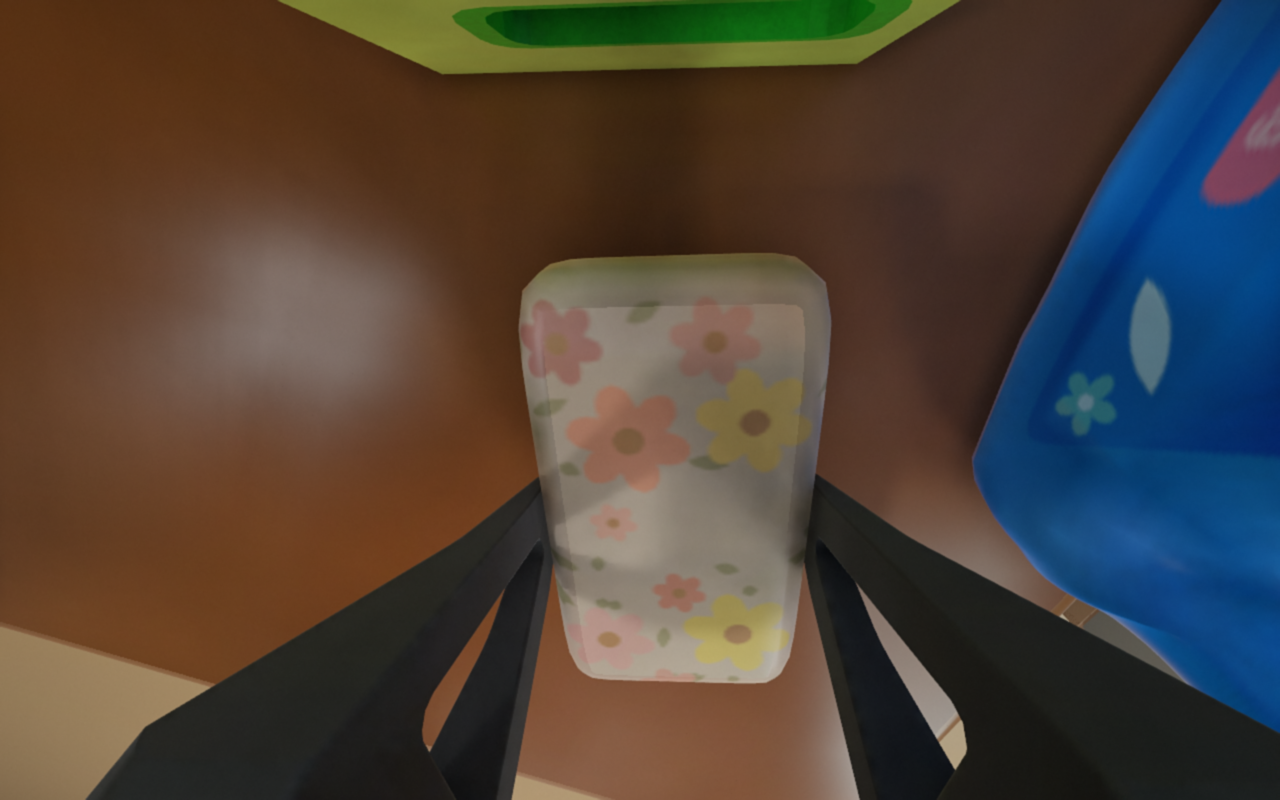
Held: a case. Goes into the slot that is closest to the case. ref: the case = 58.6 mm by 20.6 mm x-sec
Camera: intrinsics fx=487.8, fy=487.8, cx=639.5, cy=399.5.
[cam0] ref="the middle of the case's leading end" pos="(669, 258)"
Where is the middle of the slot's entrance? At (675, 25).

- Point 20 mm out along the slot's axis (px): (673, 162)
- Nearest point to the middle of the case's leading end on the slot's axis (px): (672, 254)
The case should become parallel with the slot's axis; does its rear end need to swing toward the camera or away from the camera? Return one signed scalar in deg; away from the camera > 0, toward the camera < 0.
-0.9
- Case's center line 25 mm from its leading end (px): (672, 383)
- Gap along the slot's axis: 35.9 mm
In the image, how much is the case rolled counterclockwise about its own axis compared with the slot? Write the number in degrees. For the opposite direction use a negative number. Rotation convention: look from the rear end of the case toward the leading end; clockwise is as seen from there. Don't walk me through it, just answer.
-0.6
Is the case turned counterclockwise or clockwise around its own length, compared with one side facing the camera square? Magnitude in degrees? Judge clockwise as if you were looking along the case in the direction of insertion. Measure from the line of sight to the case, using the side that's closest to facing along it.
Clockwise, 0.1°
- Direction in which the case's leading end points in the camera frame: [-0.05, -0.90, -0.43]
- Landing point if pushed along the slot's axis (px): (672, 16)
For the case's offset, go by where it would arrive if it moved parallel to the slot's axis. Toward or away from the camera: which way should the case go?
Away from the camera
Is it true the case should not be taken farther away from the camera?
No
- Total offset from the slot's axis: 4.9 mm
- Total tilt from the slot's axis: 2.2°
